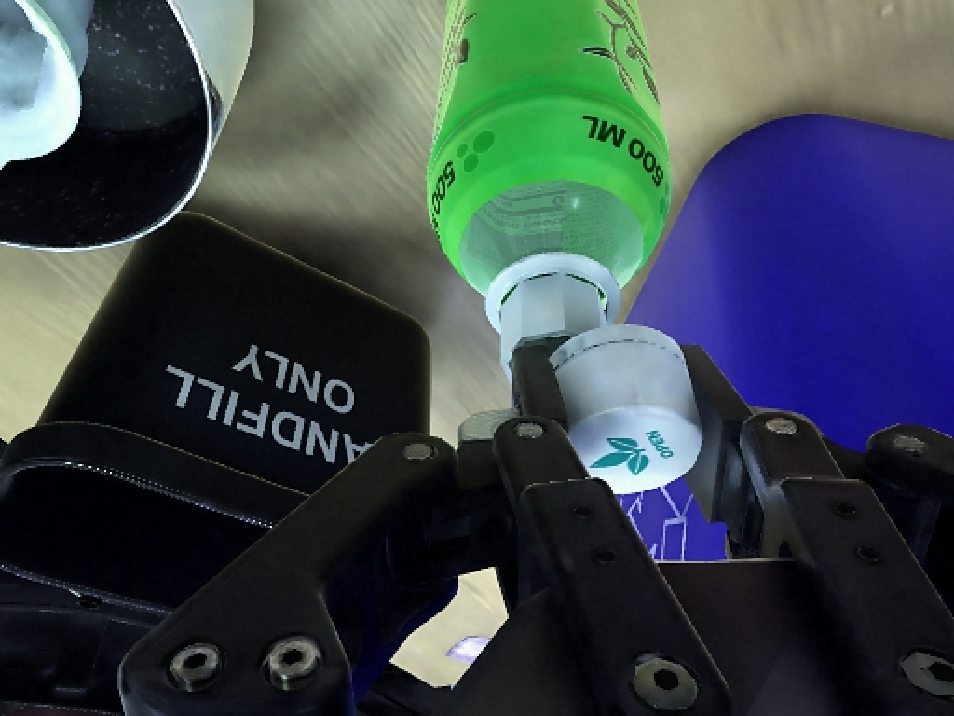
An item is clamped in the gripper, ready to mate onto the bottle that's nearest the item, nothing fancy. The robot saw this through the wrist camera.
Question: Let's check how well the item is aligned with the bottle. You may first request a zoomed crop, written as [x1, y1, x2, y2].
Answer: [430, 140, 850, 560]
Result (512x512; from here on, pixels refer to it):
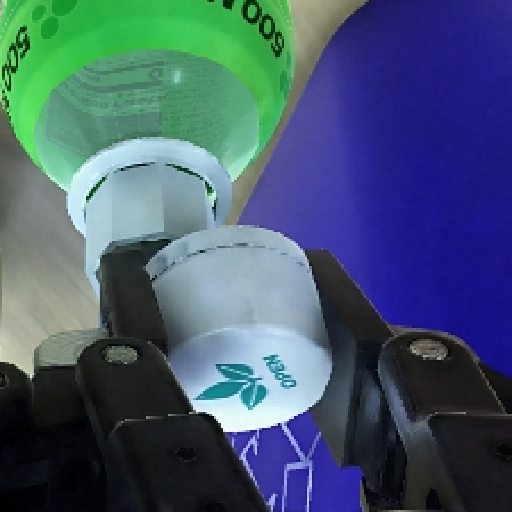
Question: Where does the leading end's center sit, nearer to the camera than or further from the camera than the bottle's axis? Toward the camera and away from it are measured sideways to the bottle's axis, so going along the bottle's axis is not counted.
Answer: nearer
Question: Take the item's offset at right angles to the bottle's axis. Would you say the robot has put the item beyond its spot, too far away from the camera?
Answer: No
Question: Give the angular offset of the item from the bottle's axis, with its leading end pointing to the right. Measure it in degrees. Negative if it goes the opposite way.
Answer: -3.4
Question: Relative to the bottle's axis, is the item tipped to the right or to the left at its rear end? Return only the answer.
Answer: right
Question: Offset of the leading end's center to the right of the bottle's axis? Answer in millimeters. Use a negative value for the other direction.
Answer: 11.8
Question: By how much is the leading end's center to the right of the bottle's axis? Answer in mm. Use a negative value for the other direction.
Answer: 11.8
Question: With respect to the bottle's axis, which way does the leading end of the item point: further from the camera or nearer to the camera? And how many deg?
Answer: further, 1.0°
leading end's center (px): (221, 284)
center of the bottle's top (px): (153, 277)
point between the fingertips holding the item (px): (212, 298)
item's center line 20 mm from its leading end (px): (239, 381)
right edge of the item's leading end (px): (309, 273)
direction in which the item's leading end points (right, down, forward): [-0.03, -0.75, 0.66]
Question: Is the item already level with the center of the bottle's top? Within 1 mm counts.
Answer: no
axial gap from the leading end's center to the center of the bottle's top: 6.8 mm
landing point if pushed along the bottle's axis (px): (218, 254)
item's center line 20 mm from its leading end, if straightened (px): (232, 382)
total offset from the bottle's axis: 12.8 mm
